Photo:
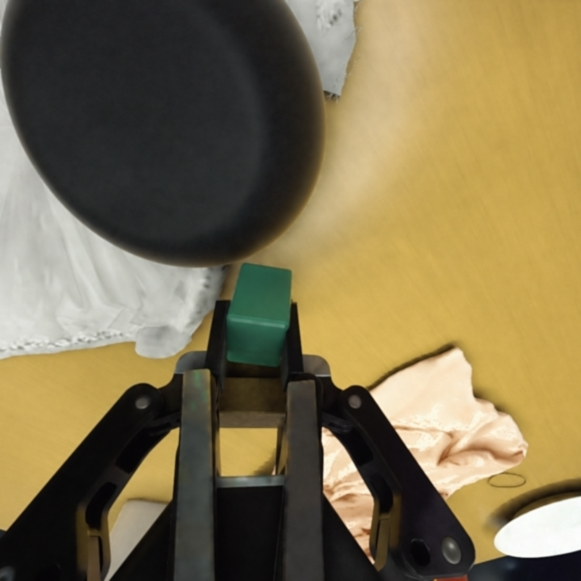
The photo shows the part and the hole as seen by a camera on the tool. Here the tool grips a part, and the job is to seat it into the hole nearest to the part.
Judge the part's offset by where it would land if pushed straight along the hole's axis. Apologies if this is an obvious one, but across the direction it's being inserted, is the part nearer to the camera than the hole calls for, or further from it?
further

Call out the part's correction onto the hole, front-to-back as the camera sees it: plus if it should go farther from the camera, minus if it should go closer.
-1.4 mm

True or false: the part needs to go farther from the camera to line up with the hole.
False

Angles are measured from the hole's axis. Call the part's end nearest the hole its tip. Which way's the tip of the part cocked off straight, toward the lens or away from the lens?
Toward

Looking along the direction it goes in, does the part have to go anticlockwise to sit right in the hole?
Yes

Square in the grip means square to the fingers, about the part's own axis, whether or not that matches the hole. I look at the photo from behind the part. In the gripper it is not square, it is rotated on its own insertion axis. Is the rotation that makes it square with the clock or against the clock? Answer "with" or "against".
against

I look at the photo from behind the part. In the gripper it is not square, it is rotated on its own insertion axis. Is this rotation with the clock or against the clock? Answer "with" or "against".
with

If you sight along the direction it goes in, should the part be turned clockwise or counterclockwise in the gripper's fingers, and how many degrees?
Counterclockwise, 6 degrees

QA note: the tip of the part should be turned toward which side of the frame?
Right

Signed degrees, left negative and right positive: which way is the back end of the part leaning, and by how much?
+6°

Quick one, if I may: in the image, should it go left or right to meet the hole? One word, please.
left
